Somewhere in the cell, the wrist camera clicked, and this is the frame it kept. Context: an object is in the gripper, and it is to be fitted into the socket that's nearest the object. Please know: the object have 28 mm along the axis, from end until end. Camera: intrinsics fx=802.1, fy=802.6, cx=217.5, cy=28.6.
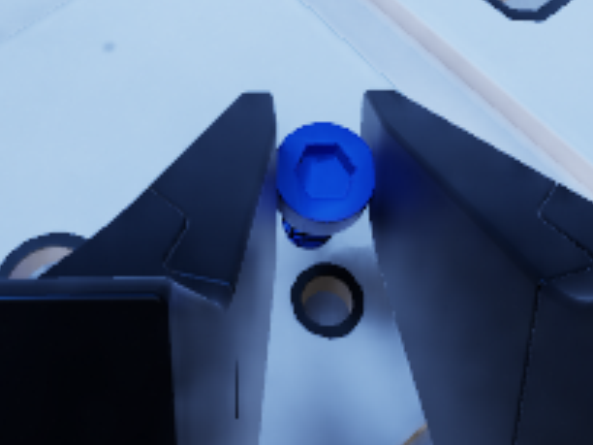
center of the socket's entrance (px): (327, 299)
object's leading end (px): (308, 222)
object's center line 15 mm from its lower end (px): (315, 197)
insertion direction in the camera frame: [0.08, 0.57, 0.81]
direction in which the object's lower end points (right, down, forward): [0.04, 0.45, 0.89]
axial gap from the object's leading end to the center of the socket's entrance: 21.8 mm
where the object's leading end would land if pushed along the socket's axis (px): (307, 269)
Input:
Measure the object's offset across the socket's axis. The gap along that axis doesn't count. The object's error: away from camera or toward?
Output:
Away from the camera.
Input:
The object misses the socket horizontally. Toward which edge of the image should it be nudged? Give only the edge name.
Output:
right
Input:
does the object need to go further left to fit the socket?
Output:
no
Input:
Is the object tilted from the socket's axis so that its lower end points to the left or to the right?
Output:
left
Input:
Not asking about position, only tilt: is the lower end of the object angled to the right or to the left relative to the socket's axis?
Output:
left
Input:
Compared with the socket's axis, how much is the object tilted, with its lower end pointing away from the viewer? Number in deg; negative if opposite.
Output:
+8
